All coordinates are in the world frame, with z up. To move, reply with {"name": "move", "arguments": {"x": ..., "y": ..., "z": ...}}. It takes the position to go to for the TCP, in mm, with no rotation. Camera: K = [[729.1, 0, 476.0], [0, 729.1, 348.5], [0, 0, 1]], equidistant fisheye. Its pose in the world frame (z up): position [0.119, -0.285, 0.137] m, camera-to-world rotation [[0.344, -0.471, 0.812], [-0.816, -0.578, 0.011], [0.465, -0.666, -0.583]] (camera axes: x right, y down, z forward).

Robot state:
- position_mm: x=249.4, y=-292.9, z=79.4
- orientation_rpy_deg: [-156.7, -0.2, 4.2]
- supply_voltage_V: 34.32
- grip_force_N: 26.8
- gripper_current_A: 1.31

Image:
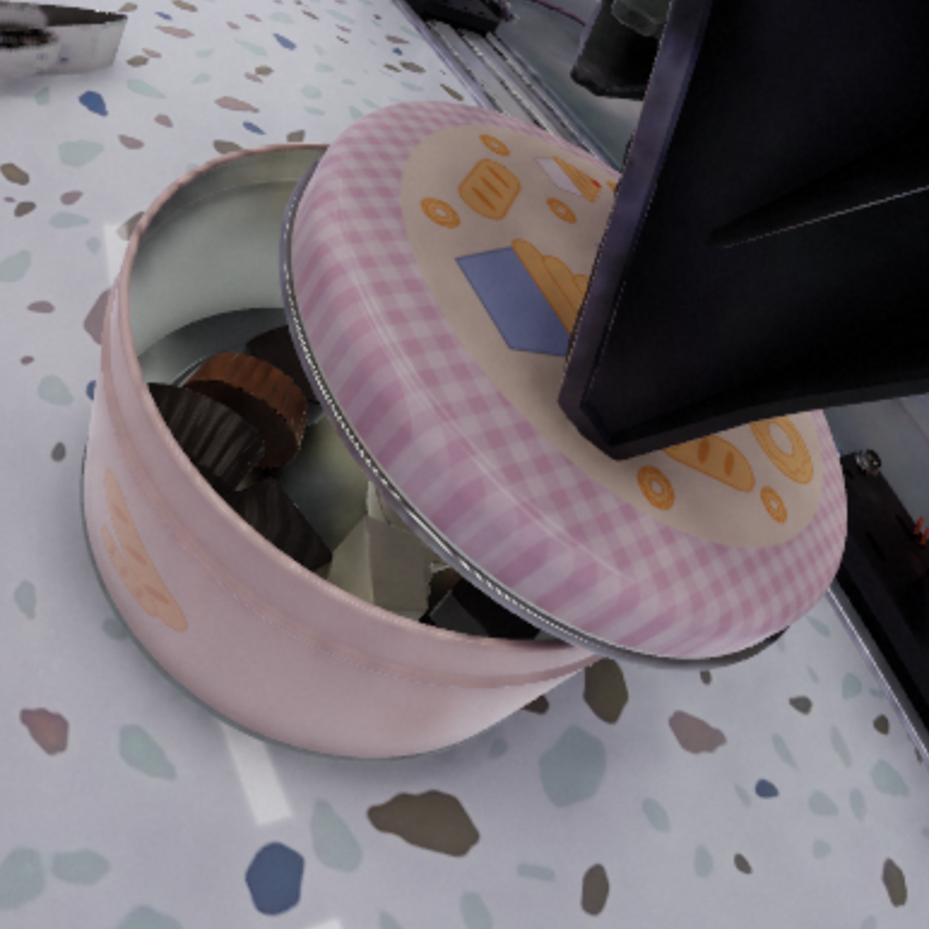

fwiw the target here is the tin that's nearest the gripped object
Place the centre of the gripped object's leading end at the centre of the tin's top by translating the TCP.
{"name": "move", "arguments": {"x": 237.5, "y": -267.5, "z": 71.7}}
